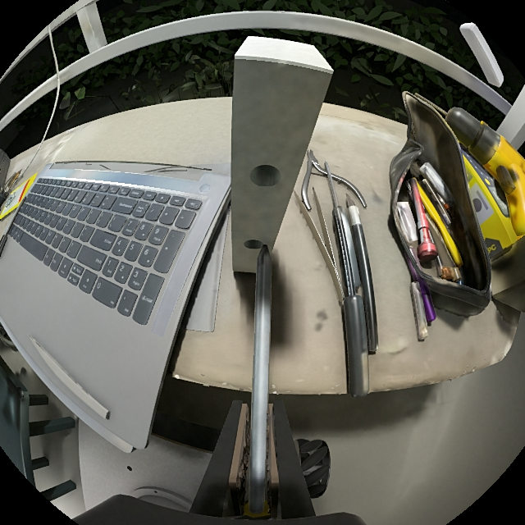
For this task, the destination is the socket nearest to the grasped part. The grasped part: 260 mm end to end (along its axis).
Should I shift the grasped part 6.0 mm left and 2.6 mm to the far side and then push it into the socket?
Yes. It's already straight, so go ahead.
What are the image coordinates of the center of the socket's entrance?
(253, 244)
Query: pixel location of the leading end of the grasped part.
(264, 244)
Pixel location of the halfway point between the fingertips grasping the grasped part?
(258, 423)
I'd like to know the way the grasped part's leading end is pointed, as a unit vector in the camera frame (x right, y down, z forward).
[0.03, -0.92, 0.39]
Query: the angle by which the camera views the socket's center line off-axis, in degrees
62
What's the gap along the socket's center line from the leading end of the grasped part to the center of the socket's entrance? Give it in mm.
0.8 mm
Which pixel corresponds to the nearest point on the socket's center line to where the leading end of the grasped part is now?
(253, 245)
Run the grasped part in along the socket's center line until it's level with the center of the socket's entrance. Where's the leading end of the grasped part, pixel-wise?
(264, 243)
